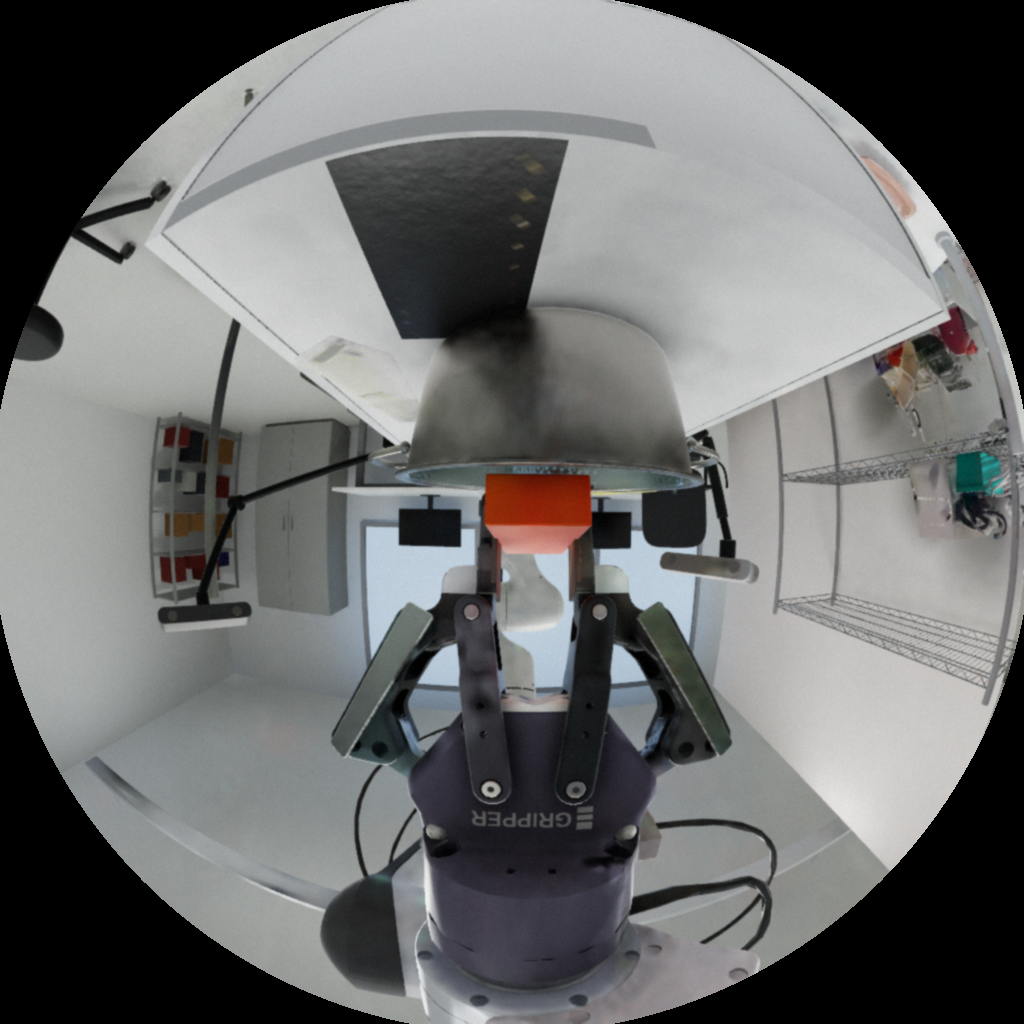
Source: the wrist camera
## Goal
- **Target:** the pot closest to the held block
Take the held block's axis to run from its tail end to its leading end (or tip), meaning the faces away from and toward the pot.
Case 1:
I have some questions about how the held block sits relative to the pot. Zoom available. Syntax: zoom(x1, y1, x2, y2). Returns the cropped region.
zoom(260, 230, 870, 840)
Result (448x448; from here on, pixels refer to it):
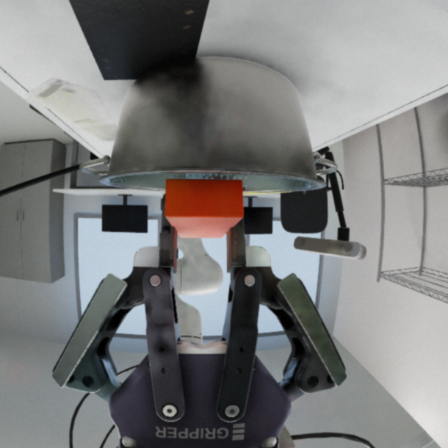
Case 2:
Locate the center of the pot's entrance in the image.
(212, 185)
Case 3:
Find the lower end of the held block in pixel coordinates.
(202, 203)
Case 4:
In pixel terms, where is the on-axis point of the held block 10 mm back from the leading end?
(201, 222)
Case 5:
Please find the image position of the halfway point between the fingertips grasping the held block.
(202, 200)
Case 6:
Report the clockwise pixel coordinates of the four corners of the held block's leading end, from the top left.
(165, 178), (242, 179), (221, 217), (180, 216)
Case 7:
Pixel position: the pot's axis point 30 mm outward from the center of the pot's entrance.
(211, 238)
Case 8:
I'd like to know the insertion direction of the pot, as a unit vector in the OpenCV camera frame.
[0.02, -1.00, 0.01]
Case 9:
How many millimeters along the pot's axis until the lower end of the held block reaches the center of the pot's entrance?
10.5 mm
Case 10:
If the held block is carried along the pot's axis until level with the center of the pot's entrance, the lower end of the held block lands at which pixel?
(202, 184)
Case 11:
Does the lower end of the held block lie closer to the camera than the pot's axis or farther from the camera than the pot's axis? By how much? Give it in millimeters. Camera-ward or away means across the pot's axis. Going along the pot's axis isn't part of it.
Hard to tell from this view: probably between 17.0 mm closer and 7.0 mm farther. A closer look or another angle would help.
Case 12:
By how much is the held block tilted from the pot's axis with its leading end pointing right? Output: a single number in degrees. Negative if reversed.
-1
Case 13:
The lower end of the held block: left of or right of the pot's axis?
Left
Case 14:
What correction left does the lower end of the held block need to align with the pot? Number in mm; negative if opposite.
-5.5
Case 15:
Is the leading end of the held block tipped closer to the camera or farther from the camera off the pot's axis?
Farther
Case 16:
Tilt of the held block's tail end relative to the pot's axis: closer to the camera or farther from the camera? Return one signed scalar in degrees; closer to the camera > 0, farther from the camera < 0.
+11
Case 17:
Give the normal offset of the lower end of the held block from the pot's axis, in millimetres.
8.8 mm
